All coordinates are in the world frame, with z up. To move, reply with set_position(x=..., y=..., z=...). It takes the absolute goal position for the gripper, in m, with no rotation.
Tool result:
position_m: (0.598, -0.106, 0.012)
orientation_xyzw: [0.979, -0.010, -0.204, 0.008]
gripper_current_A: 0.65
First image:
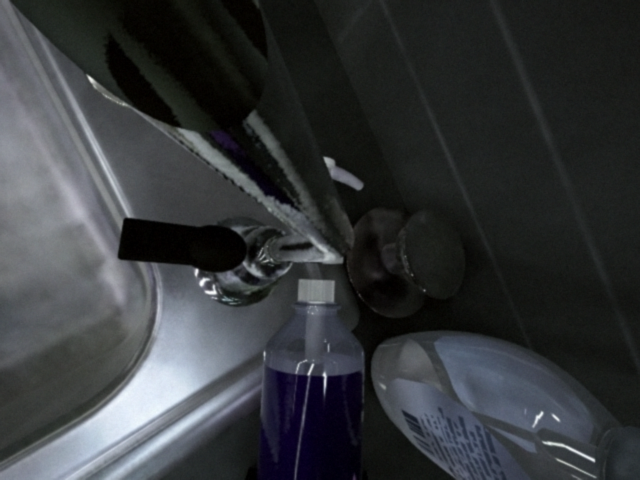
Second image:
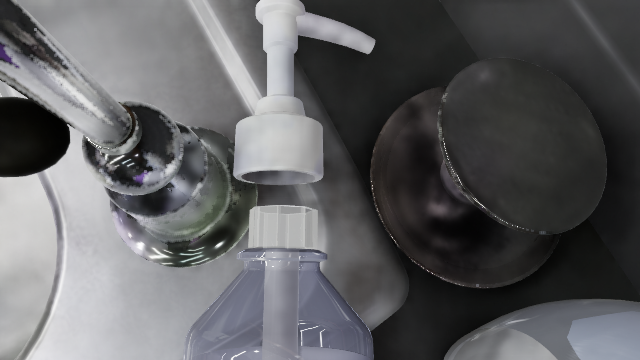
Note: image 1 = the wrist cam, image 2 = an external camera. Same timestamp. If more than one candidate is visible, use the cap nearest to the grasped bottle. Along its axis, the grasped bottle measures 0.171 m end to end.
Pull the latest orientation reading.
[0.979, -0.010, -0.204, 0.008]
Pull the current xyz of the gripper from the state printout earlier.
(0.598, -0.106, 0.012)
